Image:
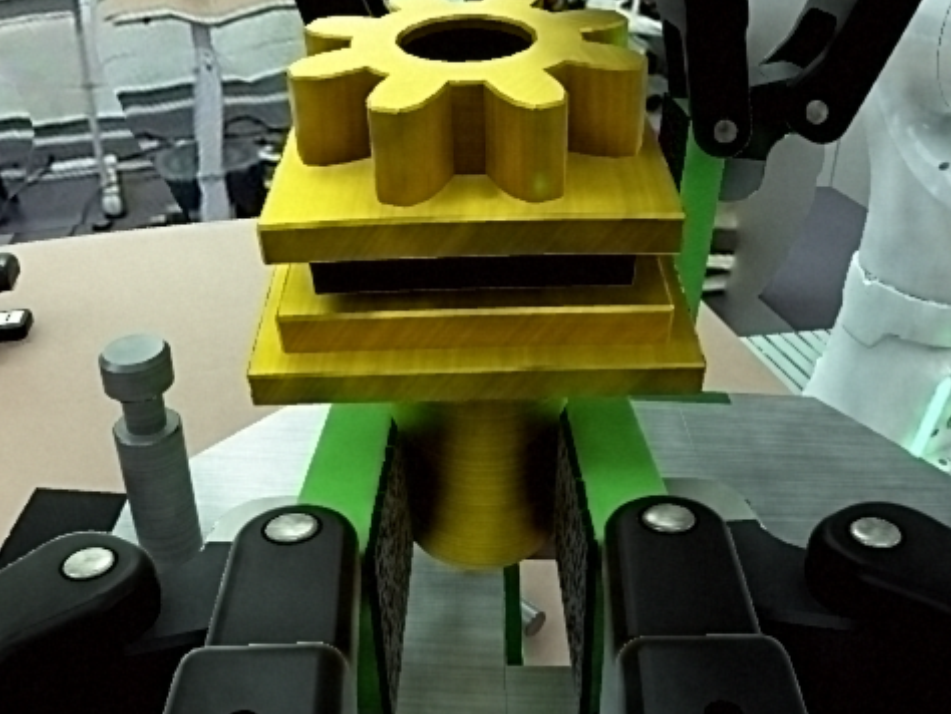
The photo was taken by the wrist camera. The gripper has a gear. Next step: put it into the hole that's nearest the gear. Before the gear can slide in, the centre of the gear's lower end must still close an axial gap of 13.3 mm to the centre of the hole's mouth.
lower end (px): (481,507)
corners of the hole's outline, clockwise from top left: (500,498), (711,503), (760,663), (505,663)
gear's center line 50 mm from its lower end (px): (471,198)
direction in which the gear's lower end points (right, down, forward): [0.04, 0.70, 0.71]
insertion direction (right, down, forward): [-0.03, 0.83, 0.55]
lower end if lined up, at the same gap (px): (634,508)
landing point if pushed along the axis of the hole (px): (477,575)
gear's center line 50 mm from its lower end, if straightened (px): (501,161)

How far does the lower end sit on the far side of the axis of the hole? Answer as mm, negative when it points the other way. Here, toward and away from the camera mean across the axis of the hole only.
-4

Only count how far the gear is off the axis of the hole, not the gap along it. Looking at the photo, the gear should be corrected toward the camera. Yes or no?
No

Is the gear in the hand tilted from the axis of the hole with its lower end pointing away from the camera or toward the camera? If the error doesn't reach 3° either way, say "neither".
away

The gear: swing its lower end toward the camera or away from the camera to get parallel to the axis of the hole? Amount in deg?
toward, 12°

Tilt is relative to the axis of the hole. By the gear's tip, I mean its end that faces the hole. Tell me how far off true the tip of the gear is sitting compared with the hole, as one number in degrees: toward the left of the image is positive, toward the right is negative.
-2°

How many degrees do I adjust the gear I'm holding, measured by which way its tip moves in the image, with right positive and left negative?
-2°
